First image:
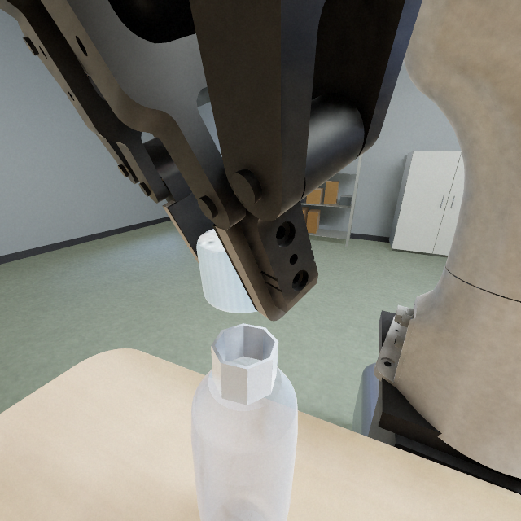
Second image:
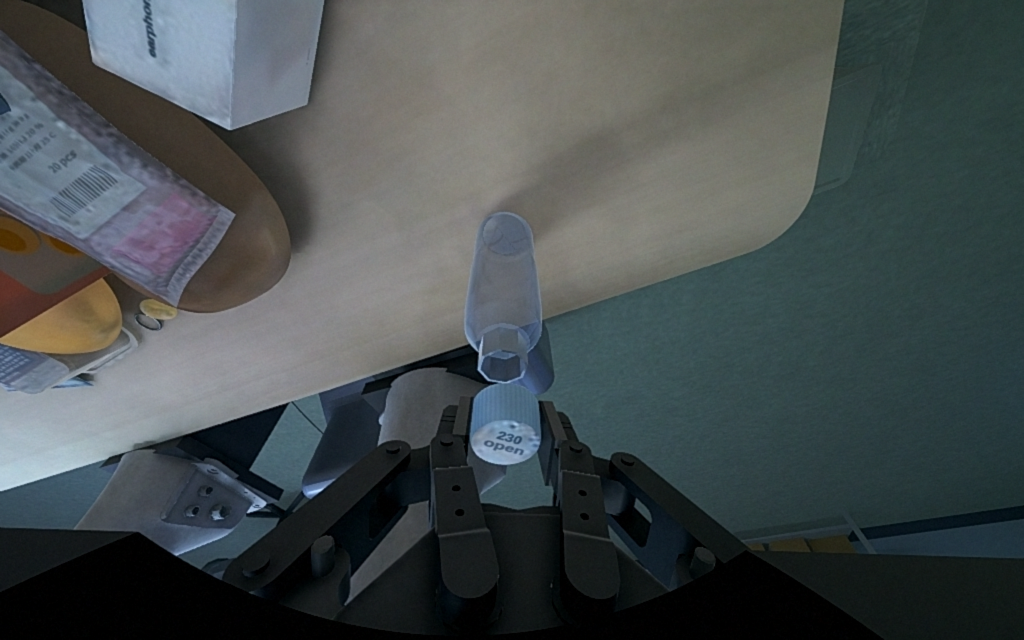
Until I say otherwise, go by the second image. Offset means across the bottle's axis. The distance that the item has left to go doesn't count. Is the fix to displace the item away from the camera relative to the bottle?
No
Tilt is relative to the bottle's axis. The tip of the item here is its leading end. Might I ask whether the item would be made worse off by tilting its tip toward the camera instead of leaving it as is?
No
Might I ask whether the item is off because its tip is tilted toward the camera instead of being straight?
No
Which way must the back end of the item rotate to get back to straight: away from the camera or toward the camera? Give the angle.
Away from the camera, 7°
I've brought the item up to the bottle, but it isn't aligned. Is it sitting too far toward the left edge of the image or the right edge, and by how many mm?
The right edge, 1.6 mm
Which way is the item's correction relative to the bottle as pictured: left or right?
Left
